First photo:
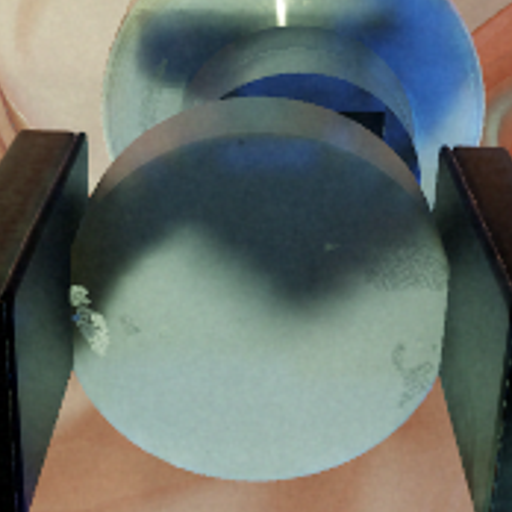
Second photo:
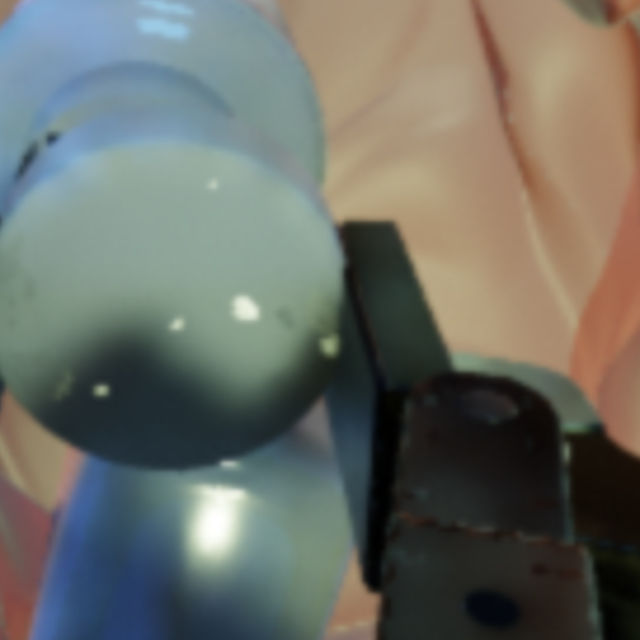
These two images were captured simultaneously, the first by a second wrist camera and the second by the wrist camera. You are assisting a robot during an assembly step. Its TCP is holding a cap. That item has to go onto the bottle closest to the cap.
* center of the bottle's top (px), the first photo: (298, 187)
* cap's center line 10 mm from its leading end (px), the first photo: (258, 314)
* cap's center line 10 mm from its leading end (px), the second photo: (163, 309)
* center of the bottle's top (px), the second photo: (130, 210)
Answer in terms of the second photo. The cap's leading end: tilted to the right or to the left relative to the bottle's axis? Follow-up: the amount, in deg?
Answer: 0.3 deg left
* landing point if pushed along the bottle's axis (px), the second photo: (168, 212)
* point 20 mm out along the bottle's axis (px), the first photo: (303, 269)
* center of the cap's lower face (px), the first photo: (258, 268)
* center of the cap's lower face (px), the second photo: (165, 270)
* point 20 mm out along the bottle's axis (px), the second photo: (123, 266)
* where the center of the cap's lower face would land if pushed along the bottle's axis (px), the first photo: (259, 185)
